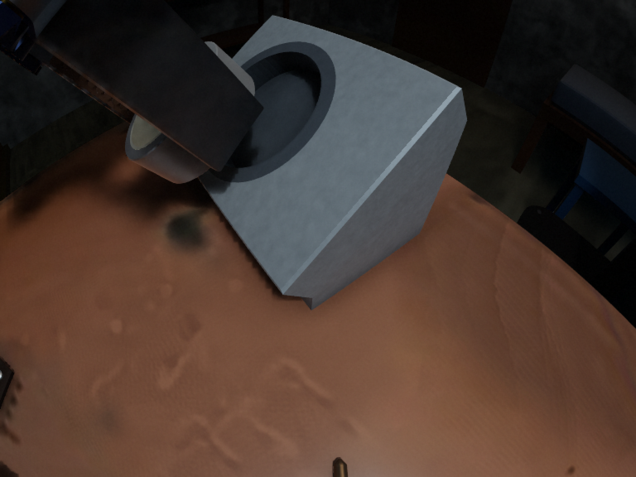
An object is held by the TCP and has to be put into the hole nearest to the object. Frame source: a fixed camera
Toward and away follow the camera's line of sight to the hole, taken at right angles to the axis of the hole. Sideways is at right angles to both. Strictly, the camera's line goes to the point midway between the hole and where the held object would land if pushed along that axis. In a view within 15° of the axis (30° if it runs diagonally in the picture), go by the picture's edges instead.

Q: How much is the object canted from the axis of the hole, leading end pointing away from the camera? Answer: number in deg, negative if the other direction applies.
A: -5

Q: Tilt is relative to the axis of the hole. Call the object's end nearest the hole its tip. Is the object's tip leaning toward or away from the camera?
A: It's leaning toward the camera.

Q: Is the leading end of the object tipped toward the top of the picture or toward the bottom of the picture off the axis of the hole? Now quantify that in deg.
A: Down, 3 degrees

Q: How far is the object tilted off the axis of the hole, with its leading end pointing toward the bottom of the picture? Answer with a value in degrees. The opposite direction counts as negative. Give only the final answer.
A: 3

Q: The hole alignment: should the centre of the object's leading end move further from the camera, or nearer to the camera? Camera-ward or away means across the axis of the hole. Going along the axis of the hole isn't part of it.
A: Nearer

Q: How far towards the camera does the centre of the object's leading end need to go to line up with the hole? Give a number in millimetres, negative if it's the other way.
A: 9.9

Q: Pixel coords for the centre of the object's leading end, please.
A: (204, 124)

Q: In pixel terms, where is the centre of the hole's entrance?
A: (259, 104)

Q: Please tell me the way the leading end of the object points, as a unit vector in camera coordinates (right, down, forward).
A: [0.49, 0.30, 0.82]

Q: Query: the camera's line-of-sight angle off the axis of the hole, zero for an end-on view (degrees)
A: 53 degrees

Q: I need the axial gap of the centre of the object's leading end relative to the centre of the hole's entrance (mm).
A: 7.0 mm

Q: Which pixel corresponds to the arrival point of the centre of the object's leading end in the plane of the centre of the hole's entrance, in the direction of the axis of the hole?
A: (218, 133)

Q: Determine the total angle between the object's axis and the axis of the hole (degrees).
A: 5 degrees
